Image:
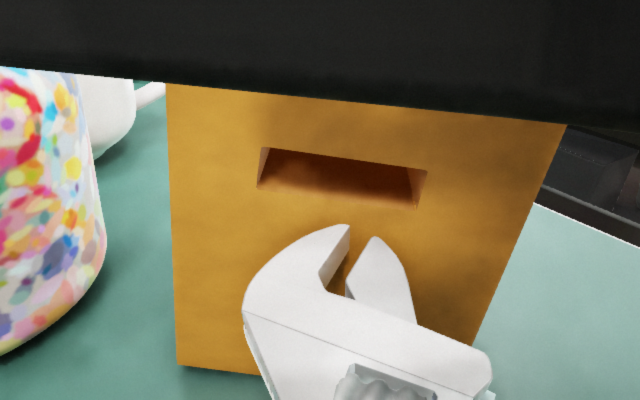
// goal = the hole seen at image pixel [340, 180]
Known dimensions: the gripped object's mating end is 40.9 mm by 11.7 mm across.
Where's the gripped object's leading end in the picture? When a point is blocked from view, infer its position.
[338, 235]
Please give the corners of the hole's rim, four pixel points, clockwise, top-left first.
[259, 145], [428, 169], [416, 212], [256, 189]
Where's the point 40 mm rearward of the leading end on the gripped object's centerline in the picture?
[333, 384]
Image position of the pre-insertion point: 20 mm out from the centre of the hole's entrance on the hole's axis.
[338, 224]
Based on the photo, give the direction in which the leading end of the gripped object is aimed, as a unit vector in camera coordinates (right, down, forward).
[0.05, -0.69, 0.72]
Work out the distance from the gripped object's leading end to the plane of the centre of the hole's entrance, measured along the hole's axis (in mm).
2 mm
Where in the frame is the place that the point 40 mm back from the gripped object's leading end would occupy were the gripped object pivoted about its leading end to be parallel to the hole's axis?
[333, 358]
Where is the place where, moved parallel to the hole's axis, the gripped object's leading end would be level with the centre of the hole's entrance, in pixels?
[338, 230]
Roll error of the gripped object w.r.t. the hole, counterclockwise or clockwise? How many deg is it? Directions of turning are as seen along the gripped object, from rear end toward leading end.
counterclockwise, 8°
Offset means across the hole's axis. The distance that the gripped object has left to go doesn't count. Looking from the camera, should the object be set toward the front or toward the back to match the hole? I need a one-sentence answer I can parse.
It should be set toward the front.
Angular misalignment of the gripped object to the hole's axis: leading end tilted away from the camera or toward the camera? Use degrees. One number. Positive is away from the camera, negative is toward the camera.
-13
